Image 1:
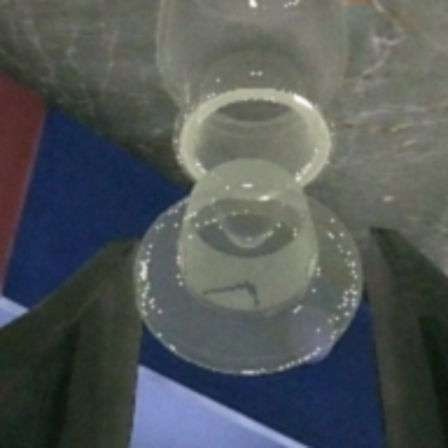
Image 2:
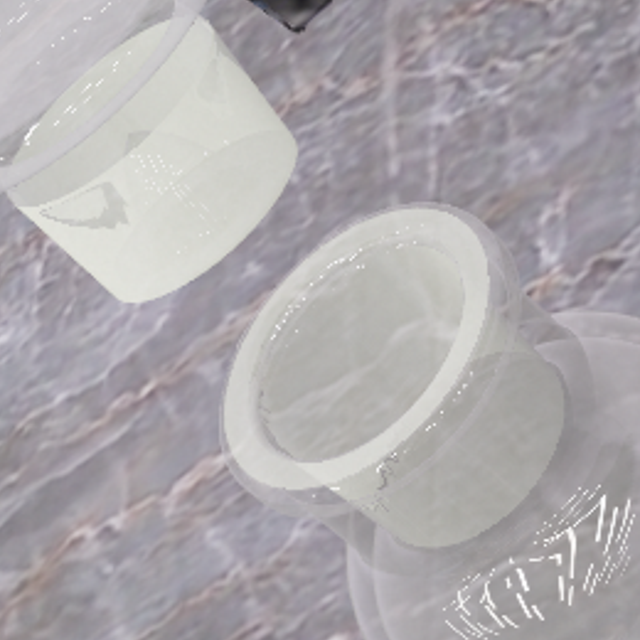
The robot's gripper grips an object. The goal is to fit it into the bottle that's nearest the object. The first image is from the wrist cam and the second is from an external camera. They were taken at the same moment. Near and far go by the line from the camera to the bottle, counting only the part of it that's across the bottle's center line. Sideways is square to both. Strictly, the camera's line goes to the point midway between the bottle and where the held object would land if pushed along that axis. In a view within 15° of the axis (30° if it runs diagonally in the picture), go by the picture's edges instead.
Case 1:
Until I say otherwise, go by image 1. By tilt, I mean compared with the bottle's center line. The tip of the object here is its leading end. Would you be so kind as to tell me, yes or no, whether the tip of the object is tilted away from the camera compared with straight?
Yes

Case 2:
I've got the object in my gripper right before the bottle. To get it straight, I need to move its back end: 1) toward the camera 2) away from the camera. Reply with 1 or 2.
2

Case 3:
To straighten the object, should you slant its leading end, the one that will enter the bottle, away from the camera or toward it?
toward

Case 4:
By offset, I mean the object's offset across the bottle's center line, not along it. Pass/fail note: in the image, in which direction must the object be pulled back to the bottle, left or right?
Right

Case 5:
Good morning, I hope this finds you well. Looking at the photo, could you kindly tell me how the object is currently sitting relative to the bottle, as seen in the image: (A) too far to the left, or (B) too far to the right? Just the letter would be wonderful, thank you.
A

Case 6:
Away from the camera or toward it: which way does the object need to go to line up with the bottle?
away

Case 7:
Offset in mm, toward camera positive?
3.0 mm
